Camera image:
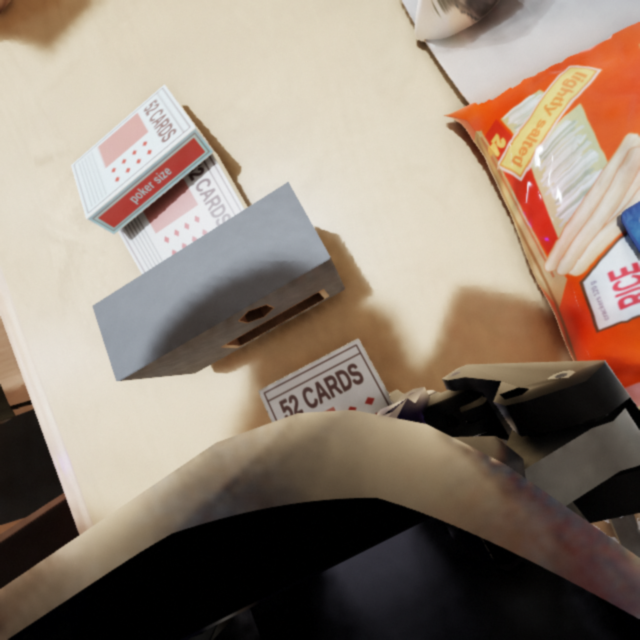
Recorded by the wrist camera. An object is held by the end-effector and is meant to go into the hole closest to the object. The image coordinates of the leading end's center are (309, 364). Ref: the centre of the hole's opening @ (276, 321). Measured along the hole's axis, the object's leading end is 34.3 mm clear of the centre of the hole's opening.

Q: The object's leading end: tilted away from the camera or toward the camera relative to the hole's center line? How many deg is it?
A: 1 deg toward
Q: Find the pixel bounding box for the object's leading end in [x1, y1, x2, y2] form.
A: [257, 337, 358, 390]
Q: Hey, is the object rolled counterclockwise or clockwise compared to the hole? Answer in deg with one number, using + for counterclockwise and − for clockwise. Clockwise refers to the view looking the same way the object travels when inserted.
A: -6
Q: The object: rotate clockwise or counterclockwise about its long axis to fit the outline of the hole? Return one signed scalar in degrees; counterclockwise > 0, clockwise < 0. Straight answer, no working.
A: +6
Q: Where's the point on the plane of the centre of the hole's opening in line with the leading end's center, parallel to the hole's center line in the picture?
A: (285, 315)
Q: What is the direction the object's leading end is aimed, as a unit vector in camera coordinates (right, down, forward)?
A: [-0.45, -0.87, 0.19]
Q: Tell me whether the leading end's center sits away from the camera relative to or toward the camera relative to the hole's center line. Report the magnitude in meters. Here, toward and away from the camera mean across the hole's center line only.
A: Can't tell exactly from this view: probably between 0.0070 m toward and 0.0040 m away. A closer look or another angle would help.
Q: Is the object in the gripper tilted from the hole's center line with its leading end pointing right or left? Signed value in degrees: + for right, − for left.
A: 0
